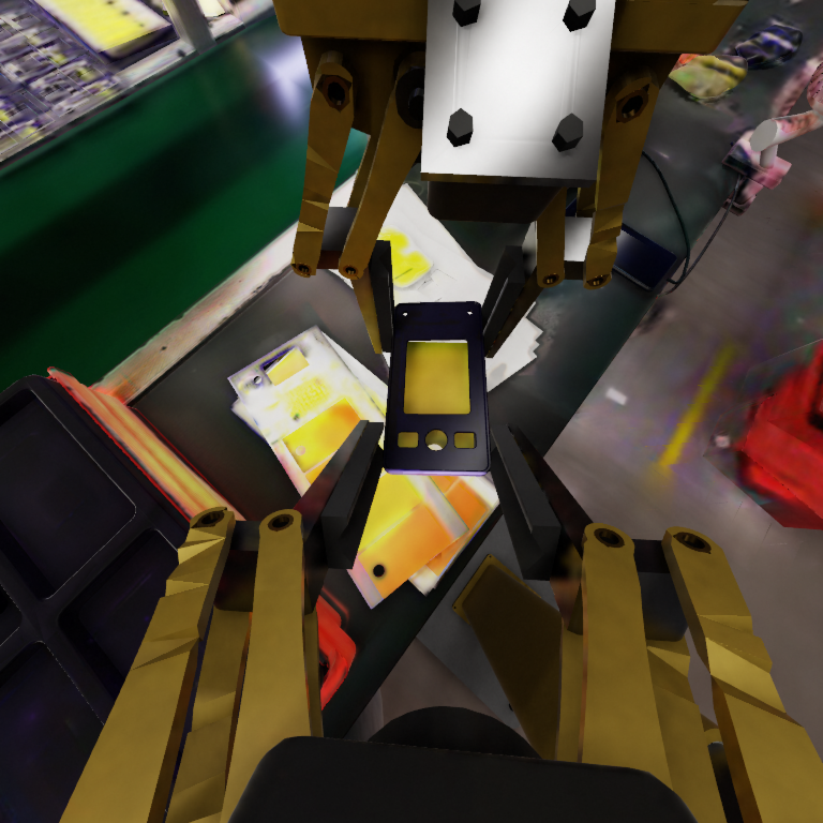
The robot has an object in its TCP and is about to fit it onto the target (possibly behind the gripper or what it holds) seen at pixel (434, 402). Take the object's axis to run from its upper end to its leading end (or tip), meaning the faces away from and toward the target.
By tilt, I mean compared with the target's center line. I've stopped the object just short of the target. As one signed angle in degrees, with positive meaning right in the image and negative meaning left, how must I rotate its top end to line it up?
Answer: 5.6°

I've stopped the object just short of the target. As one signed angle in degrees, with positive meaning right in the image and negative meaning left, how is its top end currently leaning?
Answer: -5.6°

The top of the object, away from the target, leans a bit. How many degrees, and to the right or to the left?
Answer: 5.6° to the left

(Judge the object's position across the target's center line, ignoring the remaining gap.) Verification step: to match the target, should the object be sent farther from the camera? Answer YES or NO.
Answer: NO

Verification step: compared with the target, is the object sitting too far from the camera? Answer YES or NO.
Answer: YES

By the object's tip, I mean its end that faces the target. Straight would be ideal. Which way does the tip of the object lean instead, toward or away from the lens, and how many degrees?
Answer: Toward the lens, 4.3°

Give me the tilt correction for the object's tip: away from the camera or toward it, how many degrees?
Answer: Away from the camera, 4.3°

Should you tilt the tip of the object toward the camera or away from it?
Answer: away
